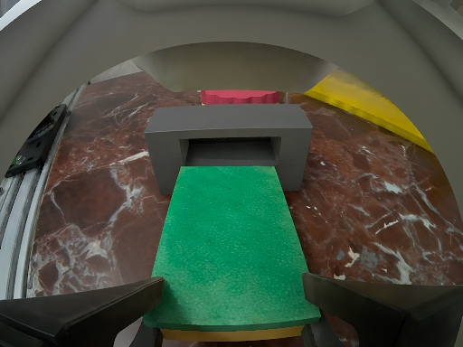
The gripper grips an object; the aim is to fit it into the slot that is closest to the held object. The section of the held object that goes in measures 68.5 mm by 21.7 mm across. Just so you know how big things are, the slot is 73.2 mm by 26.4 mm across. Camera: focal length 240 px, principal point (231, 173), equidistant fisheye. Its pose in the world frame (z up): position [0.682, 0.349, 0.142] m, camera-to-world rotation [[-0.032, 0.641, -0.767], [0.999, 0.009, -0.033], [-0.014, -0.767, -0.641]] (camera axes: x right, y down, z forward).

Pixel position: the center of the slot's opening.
(230, 152)
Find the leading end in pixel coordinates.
(227, 178)
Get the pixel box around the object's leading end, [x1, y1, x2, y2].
[181, 165, 274, 190]
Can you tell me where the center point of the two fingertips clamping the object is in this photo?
(230, 289)
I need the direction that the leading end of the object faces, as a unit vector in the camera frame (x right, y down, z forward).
[-0.03, -0.52, 0.85]
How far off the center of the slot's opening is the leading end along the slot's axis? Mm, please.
8.5 mm
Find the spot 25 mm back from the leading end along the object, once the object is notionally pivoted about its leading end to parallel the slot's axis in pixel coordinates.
(228, 202)
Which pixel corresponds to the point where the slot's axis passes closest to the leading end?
(231, 159)
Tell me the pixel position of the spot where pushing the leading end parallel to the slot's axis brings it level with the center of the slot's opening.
(227, 171)
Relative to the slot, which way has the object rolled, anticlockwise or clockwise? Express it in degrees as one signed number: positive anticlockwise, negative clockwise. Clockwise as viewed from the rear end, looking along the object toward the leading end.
-1
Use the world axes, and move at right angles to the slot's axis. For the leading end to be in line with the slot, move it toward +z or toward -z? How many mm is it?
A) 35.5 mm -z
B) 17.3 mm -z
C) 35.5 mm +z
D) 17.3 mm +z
D
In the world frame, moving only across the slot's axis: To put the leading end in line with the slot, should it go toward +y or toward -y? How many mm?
2.8 mm +y
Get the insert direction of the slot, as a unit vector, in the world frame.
[-1.00, -0.06, 0.00]
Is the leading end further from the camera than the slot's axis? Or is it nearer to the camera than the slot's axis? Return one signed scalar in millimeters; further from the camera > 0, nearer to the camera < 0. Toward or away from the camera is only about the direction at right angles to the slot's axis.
17.3
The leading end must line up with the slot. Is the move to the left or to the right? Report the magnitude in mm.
2.9 mm right
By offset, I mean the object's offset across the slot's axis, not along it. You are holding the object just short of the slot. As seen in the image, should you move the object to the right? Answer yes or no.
Yes
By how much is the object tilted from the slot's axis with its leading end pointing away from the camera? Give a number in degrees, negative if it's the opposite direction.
8
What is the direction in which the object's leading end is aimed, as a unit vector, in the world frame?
[-0.99, -0.06, -0.15]
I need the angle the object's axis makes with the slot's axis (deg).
8
